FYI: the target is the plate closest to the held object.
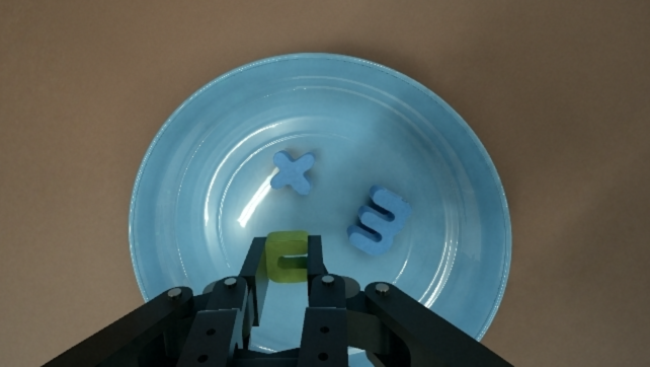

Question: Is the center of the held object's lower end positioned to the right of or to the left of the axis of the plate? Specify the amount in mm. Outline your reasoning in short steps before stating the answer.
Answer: Leading end at [289, 250], plate at [308, 250]
Gap along the axis ≈ 2.5 mm
Pushed straight in, it lands at [289, 248]
Its miss has a component of 18.7 px left
Scale that way ≈ 1.92 px/mm
Offset = 18.7 / 1.92 = 9.7 mm
=> 9.7 mm left
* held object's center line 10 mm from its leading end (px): [287, 260]
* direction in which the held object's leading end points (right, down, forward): [0.04, -0.16, 0.99]
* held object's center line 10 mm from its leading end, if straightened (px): [286, 260]
